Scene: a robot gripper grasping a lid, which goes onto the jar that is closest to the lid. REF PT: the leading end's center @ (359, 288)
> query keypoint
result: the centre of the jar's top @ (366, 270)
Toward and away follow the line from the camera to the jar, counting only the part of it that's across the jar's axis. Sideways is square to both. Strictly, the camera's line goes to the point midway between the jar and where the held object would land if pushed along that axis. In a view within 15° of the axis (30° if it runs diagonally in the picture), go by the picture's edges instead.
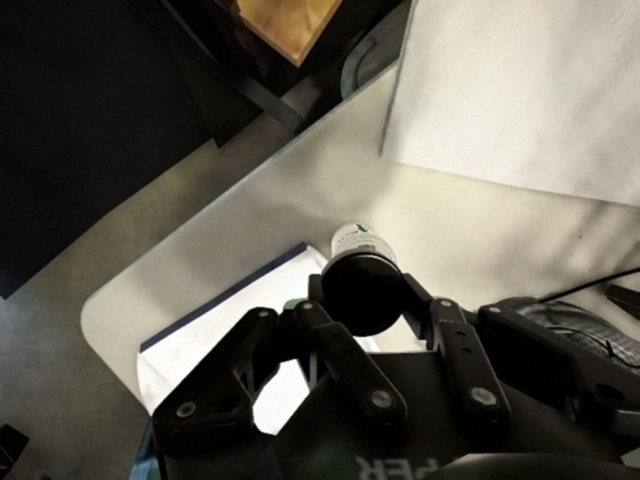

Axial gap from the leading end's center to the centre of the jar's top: 28.2 mm
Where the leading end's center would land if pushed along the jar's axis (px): (354, 275)
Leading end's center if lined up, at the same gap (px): (373, 283)
